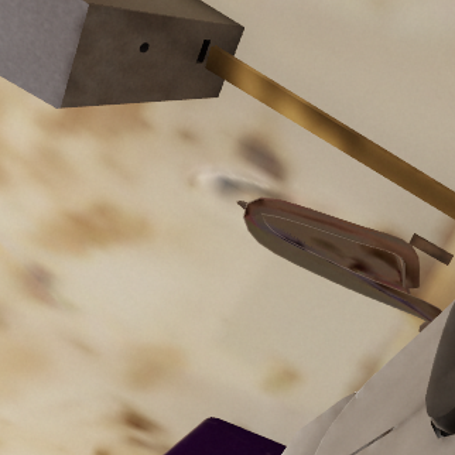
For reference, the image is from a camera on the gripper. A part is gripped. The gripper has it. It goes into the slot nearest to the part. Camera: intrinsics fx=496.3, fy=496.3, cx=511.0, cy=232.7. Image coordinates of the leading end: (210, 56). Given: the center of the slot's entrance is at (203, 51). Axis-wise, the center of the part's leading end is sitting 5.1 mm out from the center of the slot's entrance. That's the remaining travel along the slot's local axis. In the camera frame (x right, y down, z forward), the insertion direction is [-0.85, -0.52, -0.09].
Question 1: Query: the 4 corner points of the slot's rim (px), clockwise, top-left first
(204, 39), (210, 40), (202, 63), (195, 63)
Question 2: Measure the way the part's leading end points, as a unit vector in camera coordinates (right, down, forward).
[-0.85, -0.52, -0.08]
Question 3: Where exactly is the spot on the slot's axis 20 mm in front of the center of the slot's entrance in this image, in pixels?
(250, 80)
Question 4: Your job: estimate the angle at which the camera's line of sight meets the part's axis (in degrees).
60°
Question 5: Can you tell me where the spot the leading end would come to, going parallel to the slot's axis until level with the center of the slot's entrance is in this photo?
(198, 49)
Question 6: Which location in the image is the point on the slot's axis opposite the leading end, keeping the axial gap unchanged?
(215, 59)
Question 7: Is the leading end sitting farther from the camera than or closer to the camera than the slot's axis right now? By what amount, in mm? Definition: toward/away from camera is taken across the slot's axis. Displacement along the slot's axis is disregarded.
Closer, 3.2 mm
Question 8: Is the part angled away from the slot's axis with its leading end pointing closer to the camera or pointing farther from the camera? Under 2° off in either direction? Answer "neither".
neither
